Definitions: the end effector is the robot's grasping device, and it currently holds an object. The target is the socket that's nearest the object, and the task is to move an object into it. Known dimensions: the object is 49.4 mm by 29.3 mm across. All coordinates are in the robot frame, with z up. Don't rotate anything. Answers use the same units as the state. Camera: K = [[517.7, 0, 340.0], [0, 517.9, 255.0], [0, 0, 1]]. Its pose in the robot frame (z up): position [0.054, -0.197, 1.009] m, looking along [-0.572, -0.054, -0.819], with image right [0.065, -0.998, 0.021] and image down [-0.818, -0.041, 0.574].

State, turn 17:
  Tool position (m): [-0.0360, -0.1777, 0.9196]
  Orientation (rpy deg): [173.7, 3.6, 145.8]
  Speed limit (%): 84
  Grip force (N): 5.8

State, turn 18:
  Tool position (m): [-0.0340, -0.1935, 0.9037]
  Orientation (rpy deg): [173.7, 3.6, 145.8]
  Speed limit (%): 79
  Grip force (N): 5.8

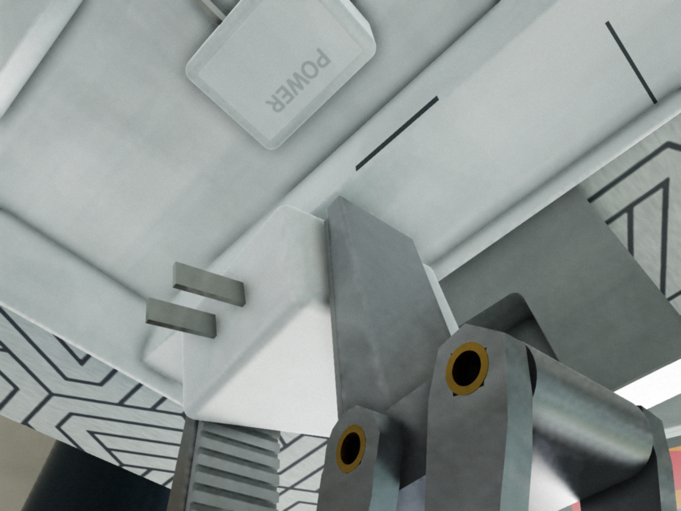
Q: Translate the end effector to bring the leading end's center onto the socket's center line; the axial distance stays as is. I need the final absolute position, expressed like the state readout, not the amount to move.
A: [-0.0295, -0.1966, 0.9005]
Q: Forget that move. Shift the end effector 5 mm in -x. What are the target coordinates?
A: [-0.0390, -0.1935, 0.9037]
